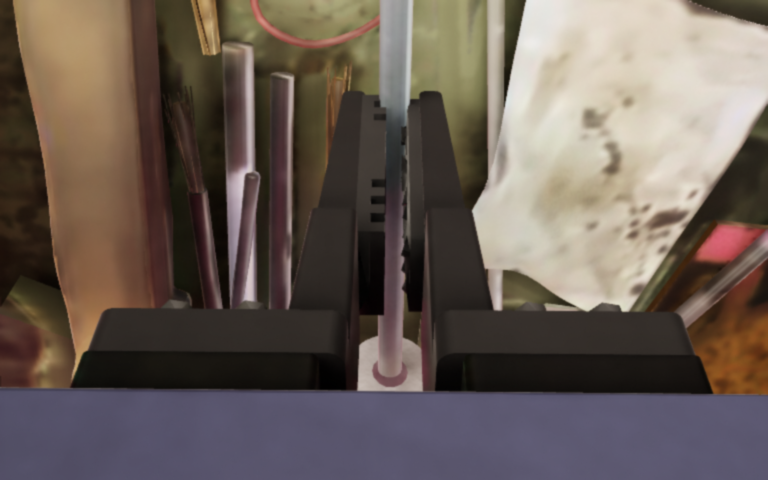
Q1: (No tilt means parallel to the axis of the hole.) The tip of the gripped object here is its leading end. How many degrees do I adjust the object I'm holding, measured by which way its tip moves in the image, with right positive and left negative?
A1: -7°

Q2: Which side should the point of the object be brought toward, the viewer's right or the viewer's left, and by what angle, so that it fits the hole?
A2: The viewer's left, 7°

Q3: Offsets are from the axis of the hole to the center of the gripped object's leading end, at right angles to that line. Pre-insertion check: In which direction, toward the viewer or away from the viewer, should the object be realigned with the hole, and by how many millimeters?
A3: Away from the viewer, 1.0 mm

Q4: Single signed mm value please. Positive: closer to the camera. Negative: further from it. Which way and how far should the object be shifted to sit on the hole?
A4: -1.0

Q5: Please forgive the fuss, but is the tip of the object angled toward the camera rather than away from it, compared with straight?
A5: Yes

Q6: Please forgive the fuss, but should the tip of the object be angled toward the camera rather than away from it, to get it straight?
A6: No
